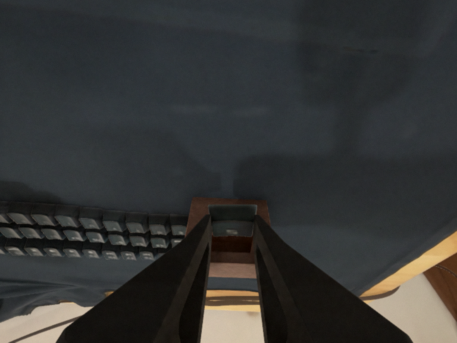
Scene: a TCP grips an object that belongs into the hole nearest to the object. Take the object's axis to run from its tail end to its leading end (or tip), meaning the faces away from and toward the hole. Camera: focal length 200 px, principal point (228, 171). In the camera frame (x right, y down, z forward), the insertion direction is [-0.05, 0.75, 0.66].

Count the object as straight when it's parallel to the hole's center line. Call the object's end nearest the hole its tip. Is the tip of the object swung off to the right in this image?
Yes.
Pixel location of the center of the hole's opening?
(231, 242)
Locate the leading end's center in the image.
(232, 230)
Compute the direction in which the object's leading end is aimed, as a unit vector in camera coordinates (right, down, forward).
[0.01, 0.80, 0.60]
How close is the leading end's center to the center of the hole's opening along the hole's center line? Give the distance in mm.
13.0 mm
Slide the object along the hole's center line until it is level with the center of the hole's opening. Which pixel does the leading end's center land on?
(231, 242)
